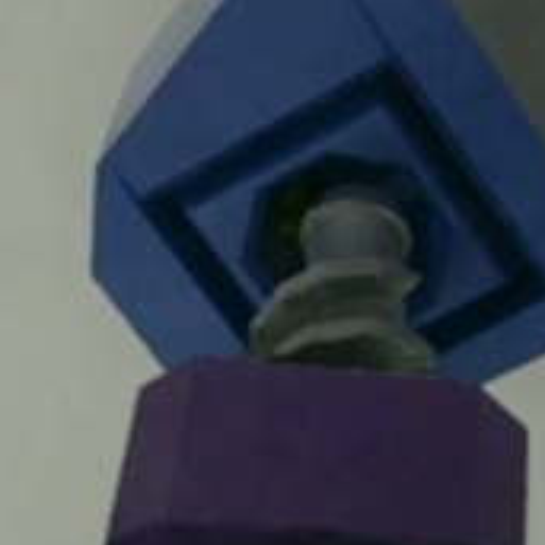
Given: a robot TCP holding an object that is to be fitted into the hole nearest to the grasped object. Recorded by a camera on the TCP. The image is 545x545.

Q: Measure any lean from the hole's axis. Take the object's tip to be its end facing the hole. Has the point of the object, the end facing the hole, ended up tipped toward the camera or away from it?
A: Toward the camera

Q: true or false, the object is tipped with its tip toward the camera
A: true

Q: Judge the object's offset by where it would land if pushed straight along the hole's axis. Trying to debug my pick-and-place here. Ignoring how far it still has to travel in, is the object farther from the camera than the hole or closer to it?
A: Closer
